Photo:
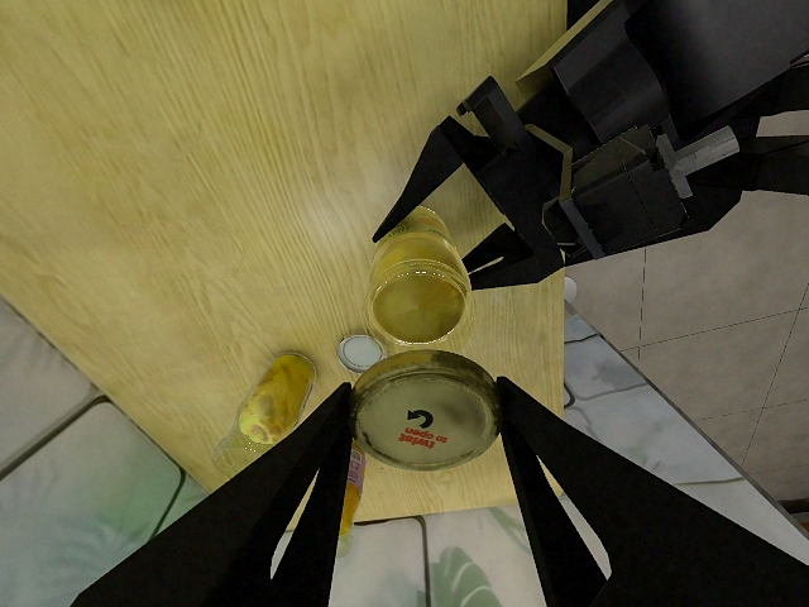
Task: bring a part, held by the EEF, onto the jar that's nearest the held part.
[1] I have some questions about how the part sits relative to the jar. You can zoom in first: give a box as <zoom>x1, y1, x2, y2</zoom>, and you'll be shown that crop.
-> <zoom>210, 210, 540, 540</zoom>
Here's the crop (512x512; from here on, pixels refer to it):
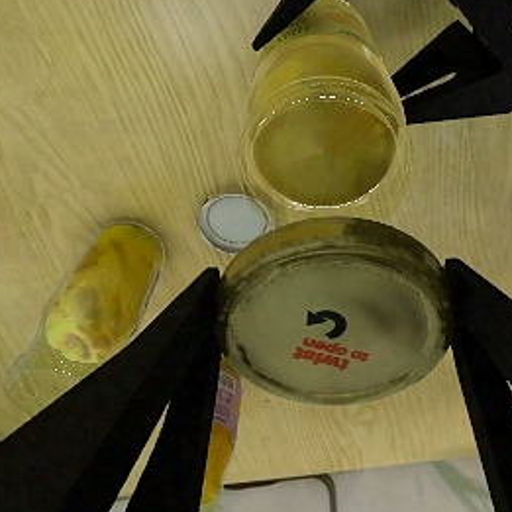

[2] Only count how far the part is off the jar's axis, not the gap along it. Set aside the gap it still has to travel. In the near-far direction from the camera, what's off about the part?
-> It's too far from the camera.

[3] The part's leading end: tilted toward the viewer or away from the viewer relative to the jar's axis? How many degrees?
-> Away, 0.1°

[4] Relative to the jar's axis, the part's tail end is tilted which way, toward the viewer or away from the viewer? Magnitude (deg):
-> Toward, 0.1°
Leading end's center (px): [332, 307]
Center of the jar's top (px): [325, 175]
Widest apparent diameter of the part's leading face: 234 px
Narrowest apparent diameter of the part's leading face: 164 px
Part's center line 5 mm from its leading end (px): [333, 324]
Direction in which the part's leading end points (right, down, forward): [0.01, -0.48, 0.88]
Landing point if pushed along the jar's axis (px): [327, 224]
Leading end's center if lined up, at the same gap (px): [330, 251]
